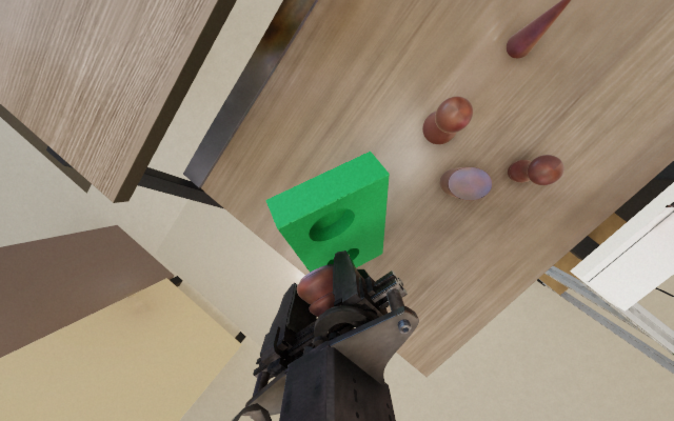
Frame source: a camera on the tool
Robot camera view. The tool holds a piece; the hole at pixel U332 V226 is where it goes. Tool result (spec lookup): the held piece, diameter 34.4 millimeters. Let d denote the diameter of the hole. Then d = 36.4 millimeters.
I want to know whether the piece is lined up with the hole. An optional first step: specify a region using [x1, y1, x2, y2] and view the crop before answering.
[210, 190, 380, 360]
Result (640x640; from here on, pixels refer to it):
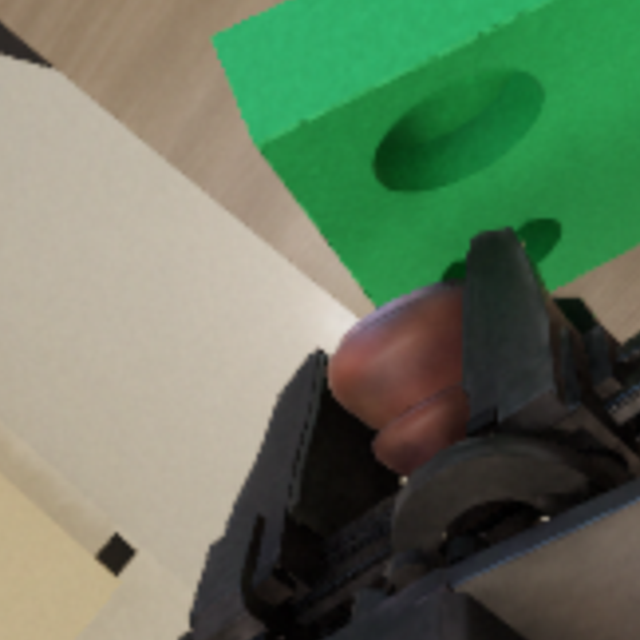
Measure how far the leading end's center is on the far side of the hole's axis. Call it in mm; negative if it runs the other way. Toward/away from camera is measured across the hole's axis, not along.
8.6
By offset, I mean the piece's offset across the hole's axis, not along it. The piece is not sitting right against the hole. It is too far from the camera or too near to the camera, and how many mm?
Too far from the camera, by 8.6 mm.
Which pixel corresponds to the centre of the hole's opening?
(460, 134)
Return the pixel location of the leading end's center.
(406, 317)
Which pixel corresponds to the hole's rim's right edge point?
(543, 91)
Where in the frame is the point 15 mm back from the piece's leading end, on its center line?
(440, 393)
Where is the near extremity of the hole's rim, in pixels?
(443, 87)
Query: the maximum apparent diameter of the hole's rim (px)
190
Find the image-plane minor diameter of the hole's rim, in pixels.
90
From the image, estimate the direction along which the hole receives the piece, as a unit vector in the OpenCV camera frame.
[-0.44, -0.74, 0.51]
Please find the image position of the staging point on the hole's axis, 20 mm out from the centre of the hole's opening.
(508, 219)
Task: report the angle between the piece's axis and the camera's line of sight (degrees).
74.2
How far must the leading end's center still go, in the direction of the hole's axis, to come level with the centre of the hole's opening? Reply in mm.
23.9 mm
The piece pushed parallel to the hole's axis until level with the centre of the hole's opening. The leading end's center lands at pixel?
(358, 211)
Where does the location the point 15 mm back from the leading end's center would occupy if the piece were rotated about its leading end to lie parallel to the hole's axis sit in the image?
(440, 391)
